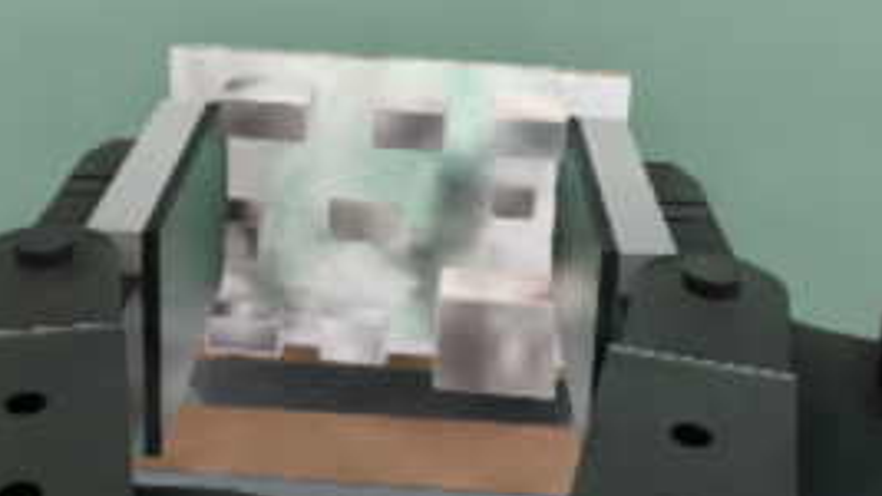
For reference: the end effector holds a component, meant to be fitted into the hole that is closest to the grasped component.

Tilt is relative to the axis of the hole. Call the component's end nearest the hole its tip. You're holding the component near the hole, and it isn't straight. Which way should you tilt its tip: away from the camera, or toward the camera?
toward
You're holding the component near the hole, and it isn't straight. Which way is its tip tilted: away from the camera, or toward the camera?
away
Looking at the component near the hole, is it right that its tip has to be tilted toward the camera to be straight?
Yes
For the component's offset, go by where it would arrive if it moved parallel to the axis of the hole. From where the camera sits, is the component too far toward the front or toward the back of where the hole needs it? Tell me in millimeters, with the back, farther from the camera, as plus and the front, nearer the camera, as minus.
-2.4 mm
